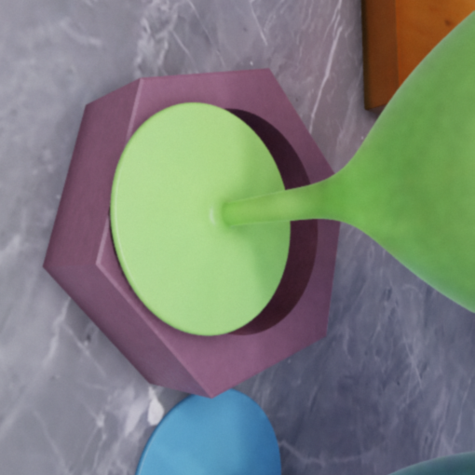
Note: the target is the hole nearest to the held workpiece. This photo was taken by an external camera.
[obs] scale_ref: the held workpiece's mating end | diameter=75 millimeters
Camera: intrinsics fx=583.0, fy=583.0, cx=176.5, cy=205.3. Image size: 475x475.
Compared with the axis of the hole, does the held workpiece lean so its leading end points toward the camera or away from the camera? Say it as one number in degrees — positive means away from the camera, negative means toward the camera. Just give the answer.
-1
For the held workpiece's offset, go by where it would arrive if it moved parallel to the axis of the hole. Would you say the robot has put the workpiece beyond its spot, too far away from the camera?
No
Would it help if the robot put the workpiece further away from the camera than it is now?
Yes
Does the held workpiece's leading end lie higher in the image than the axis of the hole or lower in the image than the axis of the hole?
Higher
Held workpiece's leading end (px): (208, 217)
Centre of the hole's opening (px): (244, 219)
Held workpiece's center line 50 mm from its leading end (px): (336, 198)
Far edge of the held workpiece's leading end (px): (285, 208)
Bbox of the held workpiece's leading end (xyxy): [109, 104, 286, 334]
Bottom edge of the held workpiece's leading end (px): (224, 332)
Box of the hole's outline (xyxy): [151, 108, 317, 335]
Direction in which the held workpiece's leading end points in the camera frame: [-0.61, 0.11, 0.78]
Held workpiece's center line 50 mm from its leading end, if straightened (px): (335, 200)
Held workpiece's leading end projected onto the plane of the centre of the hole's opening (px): (203, 217)
